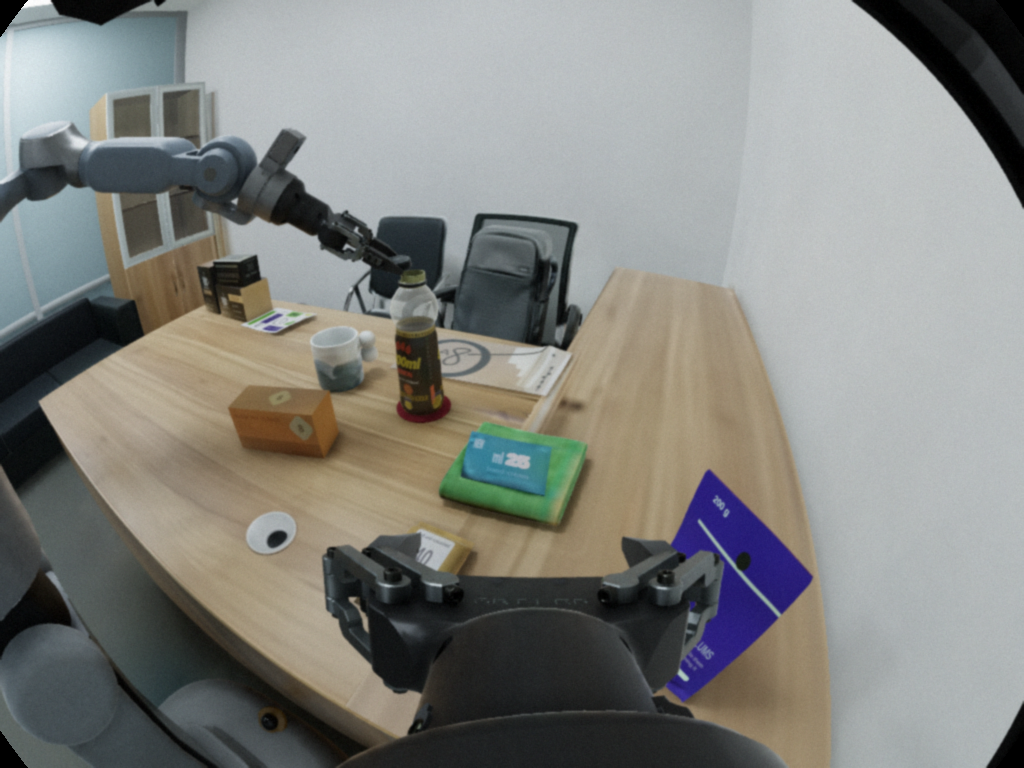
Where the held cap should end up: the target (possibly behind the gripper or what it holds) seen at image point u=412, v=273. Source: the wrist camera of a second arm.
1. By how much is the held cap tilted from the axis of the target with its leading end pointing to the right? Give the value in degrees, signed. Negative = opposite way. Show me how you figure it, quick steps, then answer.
Leading end at (397, 267)
10 mm back along its center line: (396, 261)
If it were straight, that would be at (397, 261)
The difference has a component of 0.4 px to the left
At about 0.7 px/mm, that's 0.4 / 0.7 = 0.6 mm
Its rear end leans asin(0.6 / 10) = 3° that way, so its leading end points to the right
Final answer: 3
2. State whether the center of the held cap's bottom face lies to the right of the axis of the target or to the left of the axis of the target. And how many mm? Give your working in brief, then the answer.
Leading end at (397, 267), target at (412, 273)
Gap along the axis ≈ 8.9 mm
Pushed straight on, it lands at (397, 273)
Its miss has a component of 15.0 px to the left
Scale that way ≈ 0.69 px/mm
Offset = 15.0 / 0.69 = 21.7 mm
Final answer: Left, 21.7 mm
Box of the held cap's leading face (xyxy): [383, 263, 411, 272]
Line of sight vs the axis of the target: 74°
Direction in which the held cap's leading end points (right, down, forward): [0.01, 0.82, 0.57]
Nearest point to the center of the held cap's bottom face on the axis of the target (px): (412, 267)
